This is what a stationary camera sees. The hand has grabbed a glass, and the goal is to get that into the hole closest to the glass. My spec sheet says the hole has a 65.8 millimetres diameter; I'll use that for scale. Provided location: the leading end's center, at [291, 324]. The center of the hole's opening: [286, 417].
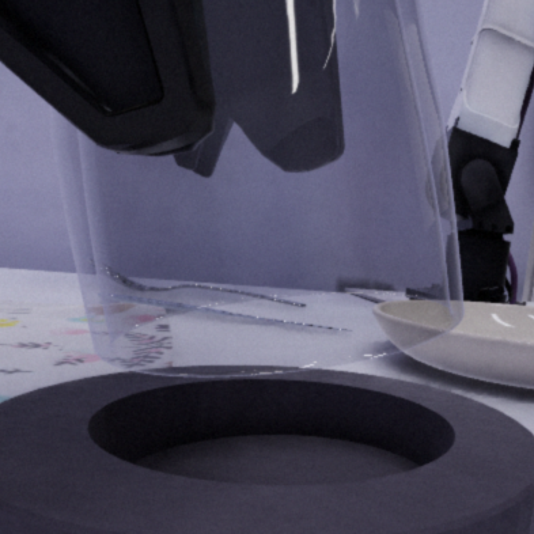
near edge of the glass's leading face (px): [293, 374]
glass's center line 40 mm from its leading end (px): [252, 64]
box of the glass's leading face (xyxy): [96, 293, 463, 379]
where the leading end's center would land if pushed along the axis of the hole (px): [288, 420]

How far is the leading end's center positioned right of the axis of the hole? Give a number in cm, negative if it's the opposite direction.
0.04

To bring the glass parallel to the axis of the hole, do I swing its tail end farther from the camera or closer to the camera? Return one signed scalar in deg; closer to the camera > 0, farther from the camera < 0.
-4

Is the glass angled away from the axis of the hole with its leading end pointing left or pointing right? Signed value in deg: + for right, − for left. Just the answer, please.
10

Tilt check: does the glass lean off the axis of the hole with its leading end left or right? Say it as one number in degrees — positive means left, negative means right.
-10
